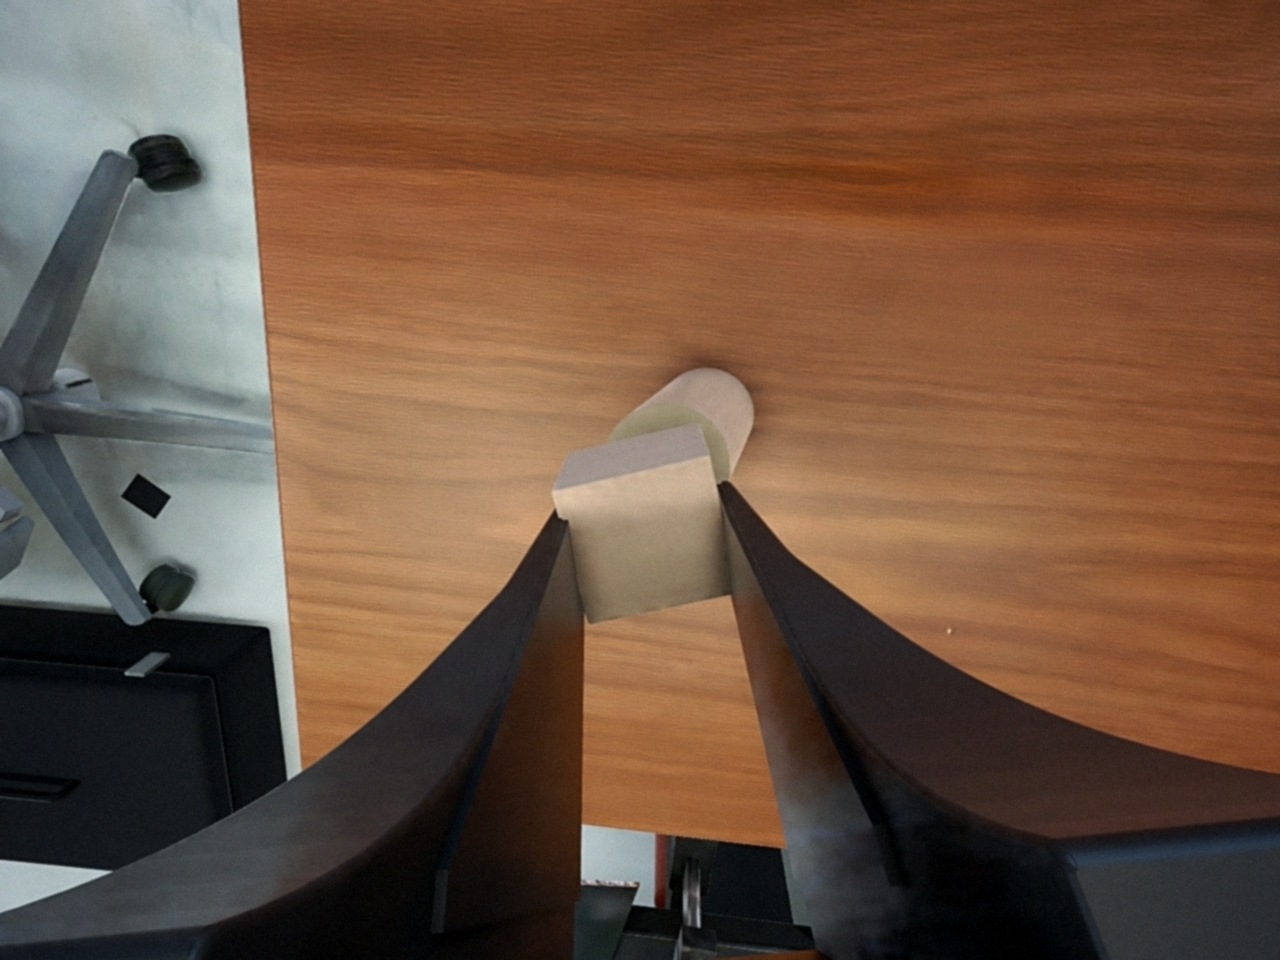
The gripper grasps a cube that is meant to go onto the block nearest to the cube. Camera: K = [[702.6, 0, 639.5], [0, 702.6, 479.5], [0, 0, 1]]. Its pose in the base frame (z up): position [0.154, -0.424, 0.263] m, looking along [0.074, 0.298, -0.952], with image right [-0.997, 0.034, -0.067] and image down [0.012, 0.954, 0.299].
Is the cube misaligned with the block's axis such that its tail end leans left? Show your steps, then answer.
Leading end at x=646, y=496
20 mm back along its center line: x=647, y=528
If it were straight, that would be at x=641, y=528
The difference has a component of 6.7 px right
At about 5.01 px/mm, that's 6.7 / 5.01 = 1.3 mm
Its tail end leans asin(1.3 / 20) = 4° that way, so its leading end points left
So: No

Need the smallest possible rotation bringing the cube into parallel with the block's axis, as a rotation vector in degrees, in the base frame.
[0, 4, 0]

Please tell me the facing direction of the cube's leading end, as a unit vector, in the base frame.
[0.07, -0.01, -1.00]

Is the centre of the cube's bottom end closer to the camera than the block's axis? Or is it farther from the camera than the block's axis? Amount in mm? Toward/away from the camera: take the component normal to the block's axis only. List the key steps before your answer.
Leading end at x=646, y=496, block at x=666, y=466
Gap along the axis ≈ 15.3 mm
Pushed straight on, it lands at x=650, y=476
Its miss has a component of 12.3 px farther from the camera
Scale that way ≈ 3.88 px/mm
Offset = 12.3 / 3.88 = 3.2 mm
So: 3.2 mm farther

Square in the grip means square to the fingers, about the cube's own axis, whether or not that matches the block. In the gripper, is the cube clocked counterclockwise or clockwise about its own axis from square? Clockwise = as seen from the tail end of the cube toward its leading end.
Counterclockwise

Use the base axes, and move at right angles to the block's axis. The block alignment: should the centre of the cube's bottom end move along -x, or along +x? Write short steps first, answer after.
Move right ≈ 3.6 mm, along [-0.99, 0.16, 0.00]
Move farther from the camera ≈ -3.2 mm, along [0.16, 0.99, 0.00]
x: 3.6 × -0.99 + -3.2 × 0.16 = -4.1 mm
So: -x

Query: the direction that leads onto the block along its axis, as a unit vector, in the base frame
[0.00, 0.00, -1.00]

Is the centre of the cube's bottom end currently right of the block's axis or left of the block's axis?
Left

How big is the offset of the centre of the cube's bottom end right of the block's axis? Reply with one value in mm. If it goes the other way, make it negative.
-3.6

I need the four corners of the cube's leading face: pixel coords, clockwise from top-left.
x=566, y=451, x=699, y=421, x=724, y=539, x=597, y=566

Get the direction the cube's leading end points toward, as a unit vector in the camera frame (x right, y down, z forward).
[0.00, -0.30, 0.95]

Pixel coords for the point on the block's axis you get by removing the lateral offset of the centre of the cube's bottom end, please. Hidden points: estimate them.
x=664, y=485

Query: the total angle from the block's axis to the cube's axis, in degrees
4

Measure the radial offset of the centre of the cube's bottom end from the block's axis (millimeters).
4.8
